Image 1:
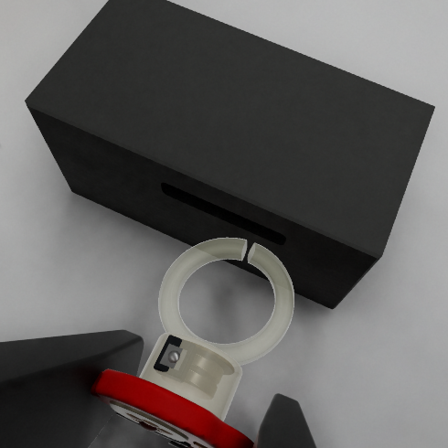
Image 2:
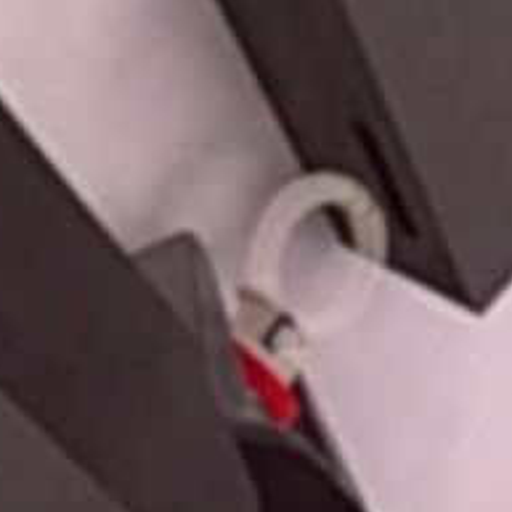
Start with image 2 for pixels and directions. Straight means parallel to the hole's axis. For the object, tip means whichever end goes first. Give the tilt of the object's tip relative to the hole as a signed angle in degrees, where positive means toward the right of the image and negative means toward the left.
-5°
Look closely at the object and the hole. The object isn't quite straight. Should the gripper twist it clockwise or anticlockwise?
clockwise
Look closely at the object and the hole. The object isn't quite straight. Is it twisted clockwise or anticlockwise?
anticlockwise
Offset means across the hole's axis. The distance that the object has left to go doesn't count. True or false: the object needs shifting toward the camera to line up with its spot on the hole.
True
